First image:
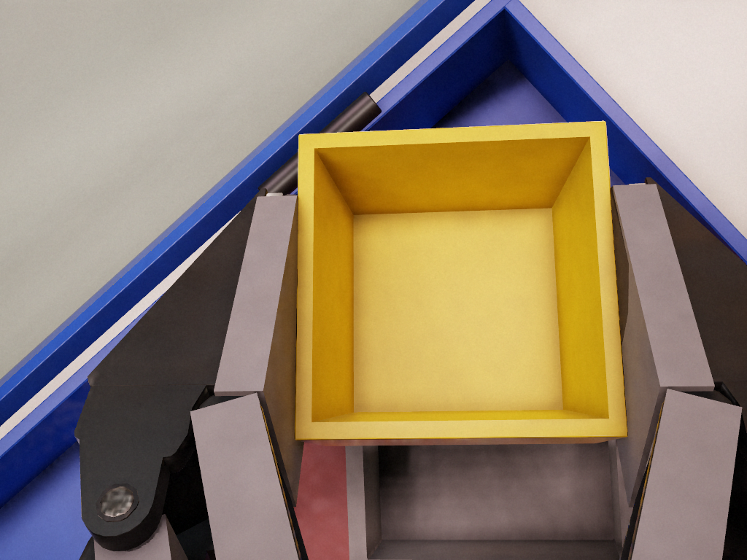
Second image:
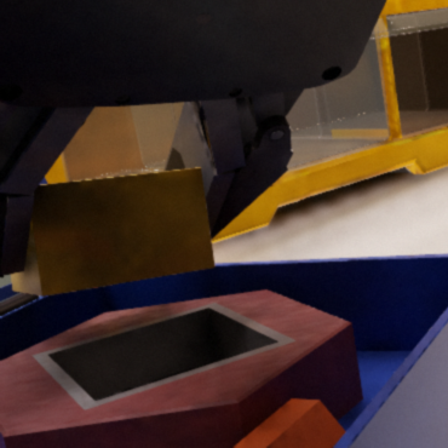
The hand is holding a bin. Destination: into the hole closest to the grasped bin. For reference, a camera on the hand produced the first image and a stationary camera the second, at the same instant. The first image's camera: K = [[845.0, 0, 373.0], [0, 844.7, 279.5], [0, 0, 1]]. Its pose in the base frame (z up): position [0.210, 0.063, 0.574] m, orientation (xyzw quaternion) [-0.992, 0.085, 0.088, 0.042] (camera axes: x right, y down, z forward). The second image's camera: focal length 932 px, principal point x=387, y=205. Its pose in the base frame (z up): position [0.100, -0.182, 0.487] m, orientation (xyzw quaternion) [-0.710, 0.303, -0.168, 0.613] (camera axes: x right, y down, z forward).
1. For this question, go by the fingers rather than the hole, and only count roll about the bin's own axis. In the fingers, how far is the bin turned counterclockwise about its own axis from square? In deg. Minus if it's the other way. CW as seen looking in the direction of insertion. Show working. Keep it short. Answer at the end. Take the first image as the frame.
Across its leading end, its midline runs from x=325, y=314 to x=587, y=308
Square in the fingers, that would run from x=325, y=314 to x=587, y=309
So it's rolled about 0°
Answer: 0

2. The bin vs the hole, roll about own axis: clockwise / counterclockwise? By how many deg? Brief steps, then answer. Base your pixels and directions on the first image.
Across its leading end, its midline runs from x=325, y=314 to x=587, y=308
Matched to the hole, that would run from x=325, y=316 to x=587, y=306
So it's rolled about 1° clockwise
Answer: 1 degree clockwise

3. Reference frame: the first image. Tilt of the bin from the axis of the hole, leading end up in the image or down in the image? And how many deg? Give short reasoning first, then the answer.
Leading end at x=454, y=311
20 mm back along its center line: x=454, y=288
If it were straight, that would be at x=442, y=307
The difference has a component of 19.7 px up in the image
At about 6.53 px/mm, that's 19.7 / 6.53 = 3.0 mm
Its tail end leans asin(3.0 / 20) = 9° that way, so its leading end points down in the image
Answer: 9 degrees down

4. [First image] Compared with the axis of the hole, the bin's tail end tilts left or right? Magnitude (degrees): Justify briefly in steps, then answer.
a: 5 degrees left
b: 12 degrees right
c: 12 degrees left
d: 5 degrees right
Leading end at x=454, y=311
20 mm back along its center line: x=454, y=288
If it were straight, that would be at x=442, y=307
The difference has a component of 11.1 px right
At about 6.54 px/mm, that's 11.1 / 6.54 = 1.7 mm
Its tail end leans asin(1.7 / 20) = 5° that way, so its leading end points left
Answer: d

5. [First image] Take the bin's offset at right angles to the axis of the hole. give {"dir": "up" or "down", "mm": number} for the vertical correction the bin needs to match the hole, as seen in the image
{"dir": "down", "mm": 22.6}

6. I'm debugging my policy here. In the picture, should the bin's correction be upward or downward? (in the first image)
Downward
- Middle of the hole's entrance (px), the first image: x=485, y=432
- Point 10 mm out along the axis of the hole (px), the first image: x=482, y=438
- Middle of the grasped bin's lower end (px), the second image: x=111, y=279
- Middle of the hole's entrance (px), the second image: x=159, y=348
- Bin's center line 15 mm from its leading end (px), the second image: x=103, y=227
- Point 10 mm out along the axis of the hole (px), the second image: x=152, y=313
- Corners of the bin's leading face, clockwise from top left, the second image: x=12, y=291, x=165, y=266, x=215, y=267, x=42, y=296
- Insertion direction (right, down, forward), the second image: [0.13, 0.97, 0.19]
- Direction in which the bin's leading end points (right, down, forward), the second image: [0.13, 0.99, 0.02]
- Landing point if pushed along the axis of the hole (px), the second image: x=121, y=334
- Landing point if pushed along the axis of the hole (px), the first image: x=461, y=314

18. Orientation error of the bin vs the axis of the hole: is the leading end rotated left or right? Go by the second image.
Left

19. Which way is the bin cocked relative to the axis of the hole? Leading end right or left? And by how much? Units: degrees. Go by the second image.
3 degrees left
